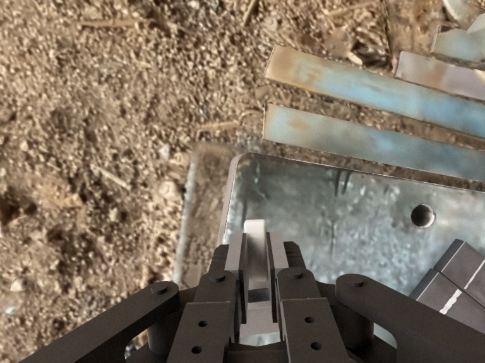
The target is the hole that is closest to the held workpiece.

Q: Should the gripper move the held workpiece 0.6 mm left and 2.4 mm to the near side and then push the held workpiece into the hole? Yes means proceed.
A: No. Tilt the held workpiece's back end 27° to the near side, pivoting on its leading end. Roll it 12° counterclockwise, as seen from its back end. Then make that move, and slide it straight in.
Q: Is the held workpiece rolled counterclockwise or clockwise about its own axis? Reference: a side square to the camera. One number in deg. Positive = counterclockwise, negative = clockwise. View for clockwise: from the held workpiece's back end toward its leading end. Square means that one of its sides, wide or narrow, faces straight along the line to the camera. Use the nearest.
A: -7
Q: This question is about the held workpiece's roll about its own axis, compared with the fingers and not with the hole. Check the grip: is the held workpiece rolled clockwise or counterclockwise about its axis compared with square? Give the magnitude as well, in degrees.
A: 6° clockwise
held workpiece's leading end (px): [258, 280]
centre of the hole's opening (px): [257, 295]
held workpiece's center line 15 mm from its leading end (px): [256, 248]
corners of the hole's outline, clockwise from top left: [245, 290], [268, 288], [270, 299], [247, 302]
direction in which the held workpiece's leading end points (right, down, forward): [0.06, 0.99, 0.10]
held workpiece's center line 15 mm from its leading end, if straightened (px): [257, 256]
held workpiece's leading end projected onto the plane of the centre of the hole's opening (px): [259, 291]
